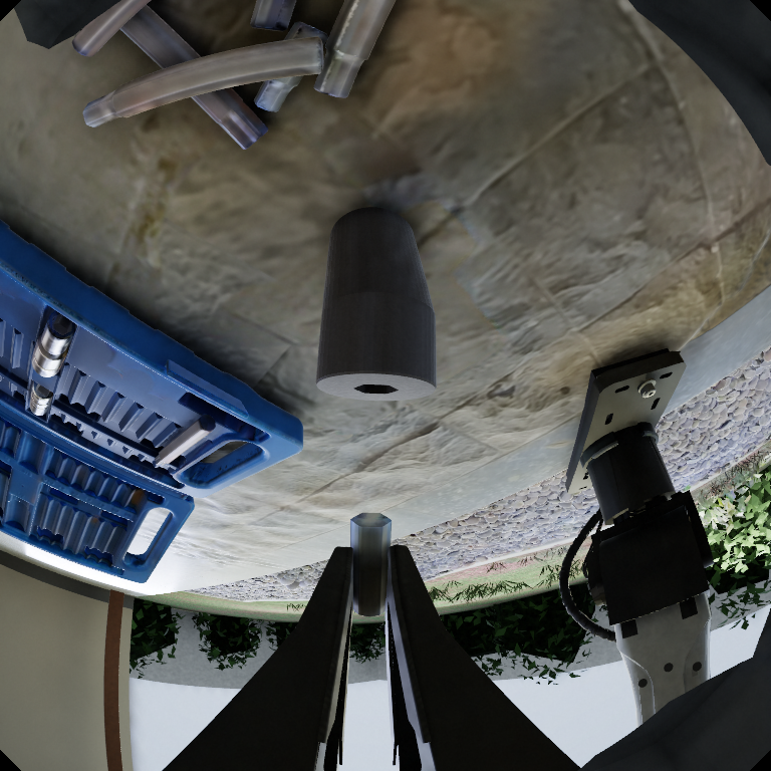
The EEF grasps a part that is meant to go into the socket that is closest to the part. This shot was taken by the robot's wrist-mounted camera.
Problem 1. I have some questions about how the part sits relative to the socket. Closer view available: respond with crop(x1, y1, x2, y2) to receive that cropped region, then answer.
crop(190, 310, 550, 670)
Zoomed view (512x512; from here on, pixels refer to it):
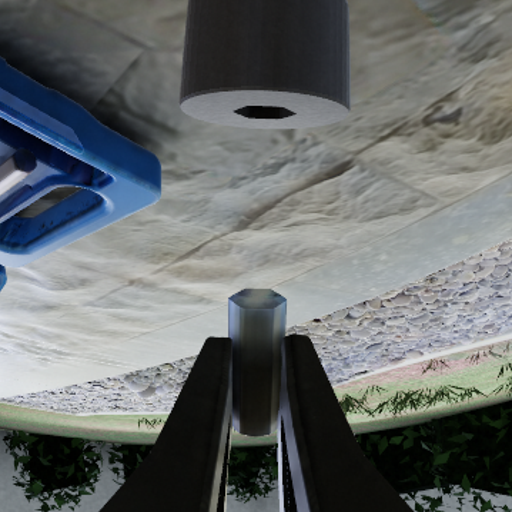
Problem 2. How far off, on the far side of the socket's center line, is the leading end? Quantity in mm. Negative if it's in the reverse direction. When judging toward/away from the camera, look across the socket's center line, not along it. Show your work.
Leading end at (257, 296), socket at (264, 112)
Gap along the axis ≈ 34.8 mm
Pushed straight in, it lands at (263, 115)
Its miss has a component of 2.3 px to the far side
Scale that way ≈ 1.14 px/mm
Offset = 2.3 / 1.14 = 2.0 mm
So: 2.0
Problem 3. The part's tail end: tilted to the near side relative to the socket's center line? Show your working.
If it were straight, the part would be seen about 97° from end-on
It's seen about 111° from end-on
Its tail end leans 111 - 97 = 14° to the far side, so its leading end points to the near side
So: no
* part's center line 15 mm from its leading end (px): (256, 364)
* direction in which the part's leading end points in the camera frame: [0.03, -1.00, 0.00]
